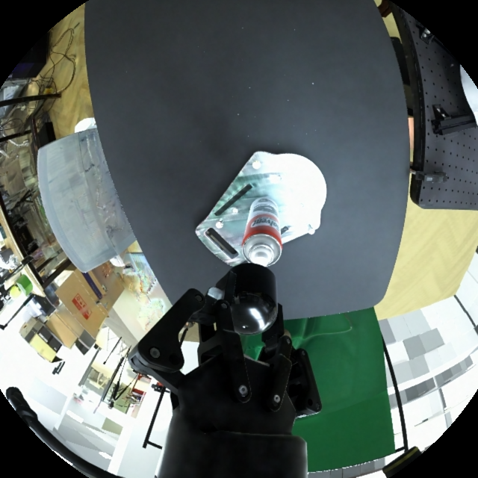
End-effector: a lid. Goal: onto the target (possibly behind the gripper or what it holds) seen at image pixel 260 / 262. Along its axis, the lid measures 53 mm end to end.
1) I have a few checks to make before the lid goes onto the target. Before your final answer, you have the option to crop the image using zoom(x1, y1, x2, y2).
zoom(180, 230, 290, 340)
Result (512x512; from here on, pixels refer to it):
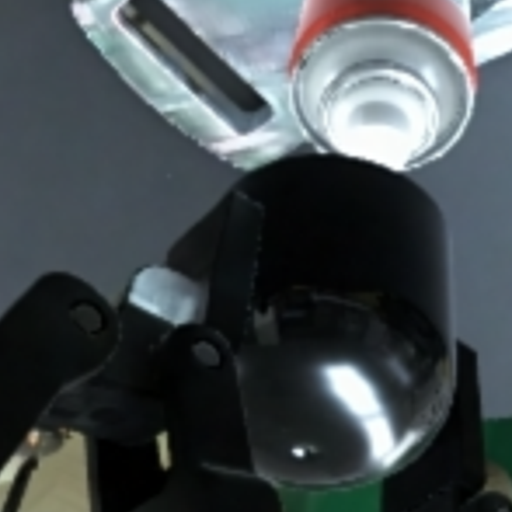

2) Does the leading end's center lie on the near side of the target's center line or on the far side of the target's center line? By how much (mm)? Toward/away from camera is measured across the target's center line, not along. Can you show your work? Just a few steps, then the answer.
Leading end at [329, 251], target at [376, 151]
Gap along the axis ≈ 40.5 mm
Pushed straight on, it lands at [343, 140]
Its miss has a component of 7.9 px to the near side
Scale that way ≈ 3.2 px/mm
Offset = 7.9 / 3.2 = 2.5 mm
Answer: Near side, 2.5 mm

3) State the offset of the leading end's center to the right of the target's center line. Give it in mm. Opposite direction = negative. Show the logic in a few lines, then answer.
Leading end at [329, 251], target at [376, 151]
Gap along the axis ≈ 40.5 mm
Pushed straight on, it lands at [343, 140]
Its miss has a component of 33.7 px left
Scale that way ≈ 4.0 px/mm
Offset = 33.7 / 4.0 = 8.4 mm
Answer: -8.4

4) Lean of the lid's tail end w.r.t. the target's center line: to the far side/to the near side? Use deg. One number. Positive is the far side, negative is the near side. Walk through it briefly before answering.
If it were straight, the lid would be seen about 44° from end-on
It's seen about 42° from end-on
Its tail end leans 44 - 42 = 2° to the near side, so its leading end points to the far side
Answer: -2
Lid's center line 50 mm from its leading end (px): [306, 439]
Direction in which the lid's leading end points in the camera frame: [0.12, -0.48, 0.87]
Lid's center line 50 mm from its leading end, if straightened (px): [301, 444]
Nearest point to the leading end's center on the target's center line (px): [367, 264]
